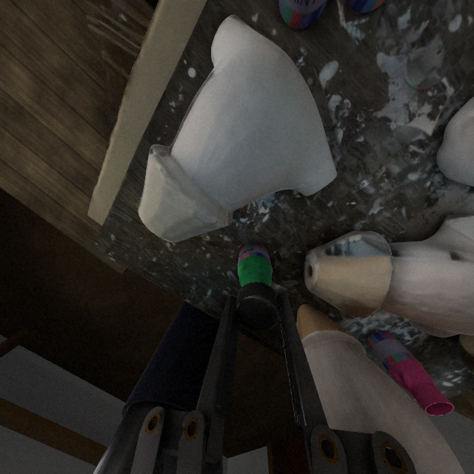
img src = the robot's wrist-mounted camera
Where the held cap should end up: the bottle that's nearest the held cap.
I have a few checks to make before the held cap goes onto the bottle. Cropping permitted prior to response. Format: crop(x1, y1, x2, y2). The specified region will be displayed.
crop(200, 260, 300, 360)
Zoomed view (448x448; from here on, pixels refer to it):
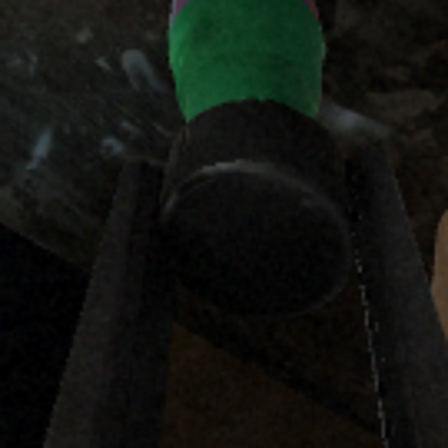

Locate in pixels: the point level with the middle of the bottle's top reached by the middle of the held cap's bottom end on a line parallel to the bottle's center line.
(256, 165)

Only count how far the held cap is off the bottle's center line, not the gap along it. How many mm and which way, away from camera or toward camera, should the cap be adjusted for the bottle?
2 mm toward the camera.

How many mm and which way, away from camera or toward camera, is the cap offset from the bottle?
2 mm away from the camera.

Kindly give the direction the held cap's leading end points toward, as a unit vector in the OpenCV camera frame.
[0.17, -0.32, 0.93]

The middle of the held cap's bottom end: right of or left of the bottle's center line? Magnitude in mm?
1 mm right

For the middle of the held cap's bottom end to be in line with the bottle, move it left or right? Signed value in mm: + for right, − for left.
-1

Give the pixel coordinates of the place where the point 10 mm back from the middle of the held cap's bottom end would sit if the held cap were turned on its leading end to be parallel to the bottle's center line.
(260, 214)

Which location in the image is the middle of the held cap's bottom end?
(257, 174)

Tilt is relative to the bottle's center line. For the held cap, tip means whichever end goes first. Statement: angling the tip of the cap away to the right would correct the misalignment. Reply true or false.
false

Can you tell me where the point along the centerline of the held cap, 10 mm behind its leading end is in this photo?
(255, 214)

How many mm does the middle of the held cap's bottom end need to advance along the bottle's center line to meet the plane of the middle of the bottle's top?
3 mm

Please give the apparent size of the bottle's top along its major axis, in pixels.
141

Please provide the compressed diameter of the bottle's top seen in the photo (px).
112
